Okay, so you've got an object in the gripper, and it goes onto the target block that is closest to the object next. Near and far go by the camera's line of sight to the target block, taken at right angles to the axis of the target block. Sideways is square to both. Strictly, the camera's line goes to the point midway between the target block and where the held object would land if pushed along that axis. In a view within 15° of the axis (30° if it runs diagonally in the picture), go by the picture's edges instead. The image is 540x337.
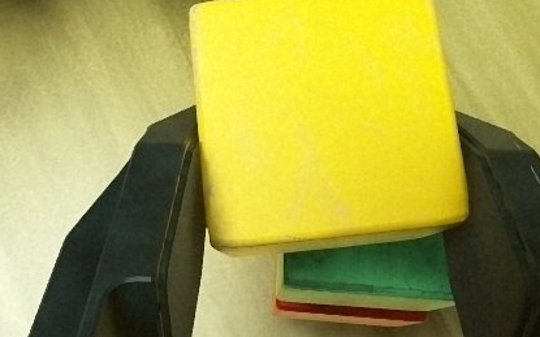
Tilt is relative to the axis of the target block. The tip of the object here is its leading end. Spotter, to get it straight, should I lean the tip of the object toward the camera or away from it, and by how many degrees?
Toward the camera, 6°
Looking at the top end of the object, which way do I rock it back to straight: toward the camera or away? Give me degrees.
Away from the camera, 6°
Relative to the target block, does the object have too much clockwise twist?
No.
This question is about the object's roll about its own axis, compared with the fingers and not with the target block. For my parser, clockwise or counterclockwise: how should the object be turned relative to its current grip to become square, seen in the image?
clockwise
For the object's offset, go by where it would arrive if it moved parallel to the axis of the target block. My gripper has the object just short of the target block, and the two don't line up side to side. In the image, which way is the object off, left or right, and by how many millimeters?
Left, 17.1 mm
